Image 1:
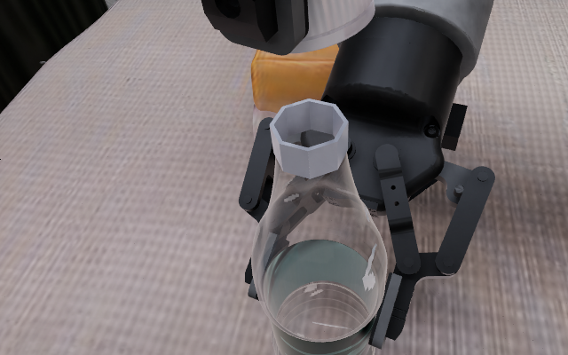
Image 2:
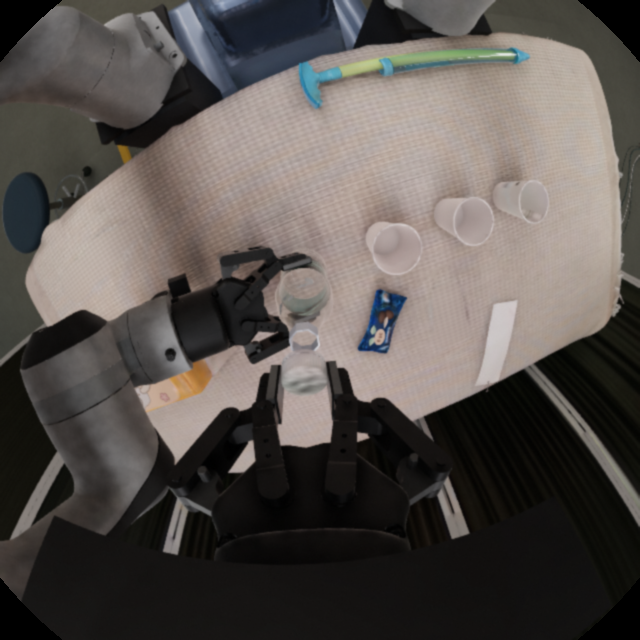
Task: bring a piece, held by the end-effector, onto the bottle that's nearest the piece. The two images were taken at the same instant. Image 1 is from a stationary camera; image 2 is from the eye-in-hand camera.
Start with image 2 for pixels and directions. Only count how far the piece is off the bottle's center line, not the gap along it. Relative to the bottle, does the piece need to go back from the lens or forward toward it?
Back from the lens, 4.2 mm.
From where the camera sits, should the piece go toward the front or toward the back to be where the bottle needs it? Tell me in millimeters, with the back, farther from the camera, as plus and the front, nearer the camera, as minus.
+4.2 mm
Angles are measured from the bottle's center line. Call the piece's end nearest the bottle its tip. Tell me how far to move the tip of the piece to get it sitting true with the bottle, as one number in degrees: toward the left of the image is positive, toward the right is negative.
-2°
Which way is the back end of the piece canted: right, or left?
It's canted right.
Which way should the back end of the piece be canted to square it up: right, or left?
It should be canted left.
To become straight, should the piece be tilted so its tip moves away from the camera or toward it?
It should be tilted so its tip moves away from the camera.
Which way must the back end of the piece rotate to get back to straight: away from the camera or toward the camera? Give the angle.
Toward the camera, 12°
